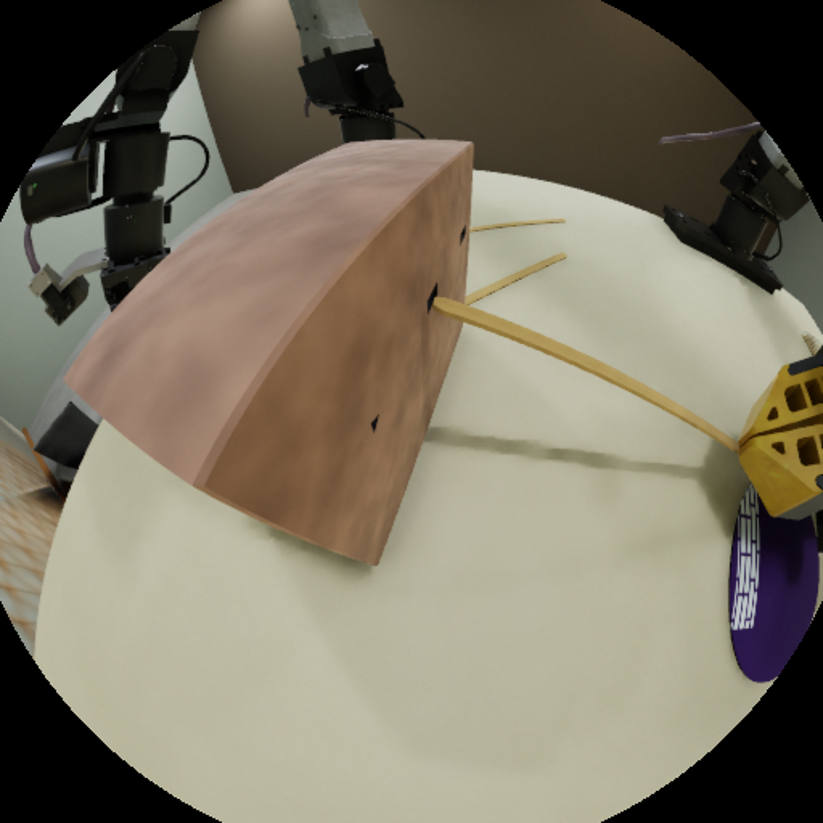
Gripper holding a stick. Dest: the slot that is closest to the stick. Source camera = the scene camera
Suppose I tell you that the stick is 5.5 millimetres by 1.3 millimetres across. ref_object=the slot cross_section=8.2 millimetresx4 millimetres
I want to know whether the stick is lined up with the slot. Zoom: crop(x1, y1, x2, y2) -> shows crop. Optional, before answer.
crop(340, 190, 570, 420)
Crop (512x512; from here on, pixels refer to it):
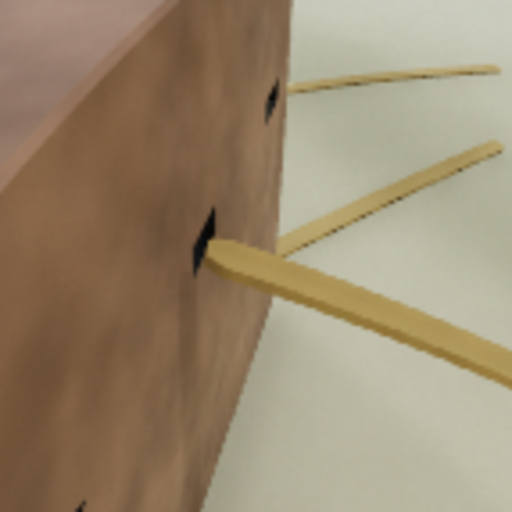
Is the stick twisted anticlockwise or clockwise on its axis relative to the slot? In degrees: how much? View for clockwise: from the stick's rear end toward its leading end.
Can't tell exactly from this view: somewhere between 21° clockwise and 11° anticlockwise. A closer look or another angle would help.
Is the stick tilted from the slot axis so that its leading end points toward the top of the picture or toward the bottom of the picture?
up
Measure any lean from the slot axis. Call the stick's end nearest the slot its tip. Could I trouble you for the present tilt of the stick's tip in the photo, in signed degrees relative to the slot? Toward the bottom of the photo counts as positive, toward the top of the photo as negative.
-8°
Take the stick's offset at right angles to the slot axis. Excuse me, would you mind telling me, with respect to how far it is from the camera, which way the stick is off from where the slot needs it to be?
Too near the camera
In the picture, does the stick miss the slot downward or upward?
It misses downward in the picture.
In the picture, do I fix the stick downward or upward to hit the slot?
Fix it upward in the picture.
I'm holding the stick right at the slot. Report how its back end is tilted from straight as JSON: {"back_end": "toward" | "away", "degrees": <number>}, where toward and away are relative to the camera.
{"back_end": "away", "degrees": 15}
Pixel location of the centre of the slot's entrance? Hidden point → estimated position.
[204, 239]
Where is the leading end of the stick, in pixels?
[206, 251]
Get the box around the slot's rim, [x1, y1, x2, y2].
[194, 205, 214, 275]
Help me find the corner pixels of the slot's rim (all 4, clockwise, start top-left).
[214, 205], [214, 232], [195, 275], [194, 247]
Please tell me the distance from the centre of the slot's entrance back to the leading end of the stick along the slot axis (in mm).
2.3 mm
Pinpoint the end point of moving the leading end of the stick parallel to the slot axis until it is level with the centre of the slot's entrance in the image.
[183, 247]
